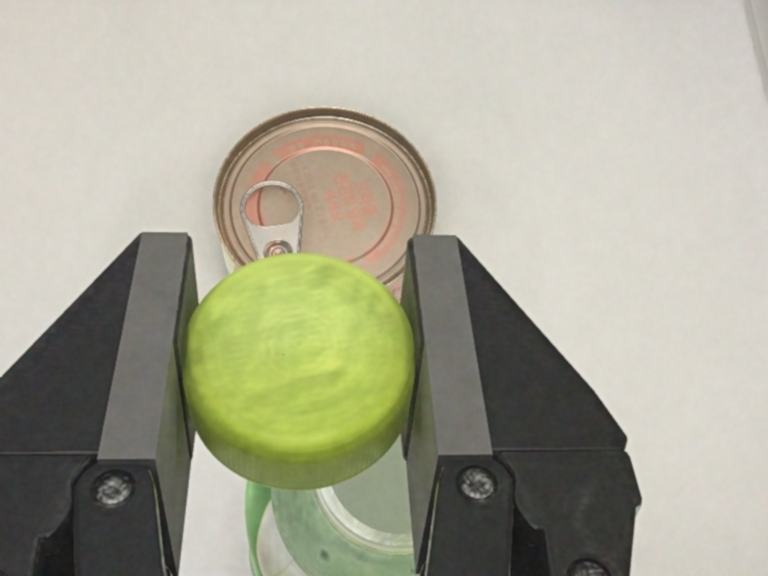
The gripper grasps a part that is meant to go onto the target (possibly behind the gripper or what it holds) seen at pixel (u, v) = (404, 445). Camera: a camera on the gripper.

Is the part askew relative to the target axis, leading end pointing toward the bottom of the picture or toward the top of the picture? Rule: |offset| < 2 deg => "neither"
Down
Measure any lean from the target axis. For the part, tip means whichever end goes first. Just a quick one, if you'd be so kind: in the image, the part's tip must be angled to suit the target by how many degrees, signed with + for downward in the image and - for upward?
-8°
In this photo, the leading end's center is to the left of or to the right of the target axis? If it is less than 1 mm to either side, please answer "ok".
Left
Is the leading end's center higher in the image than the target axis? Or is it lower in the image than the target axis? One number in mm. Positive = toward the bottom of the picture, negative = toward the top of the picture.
-1.1
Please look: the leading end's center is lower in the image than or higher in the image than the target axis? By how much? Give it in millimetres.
Higher, 1.1 mm
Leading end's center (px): (300, 383)
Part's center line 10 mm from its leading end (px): (299, 350)
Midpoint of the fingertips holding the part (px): (301, 303)
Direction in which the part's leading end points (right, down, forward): [-0.06, 0.52, 0.85]
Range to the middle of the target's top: 15.5 cm
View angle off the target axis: 15 deg
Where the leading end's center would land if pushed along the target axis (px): (304, 437)
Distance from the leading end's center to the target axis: 16.9 mm
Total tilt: 8 deg
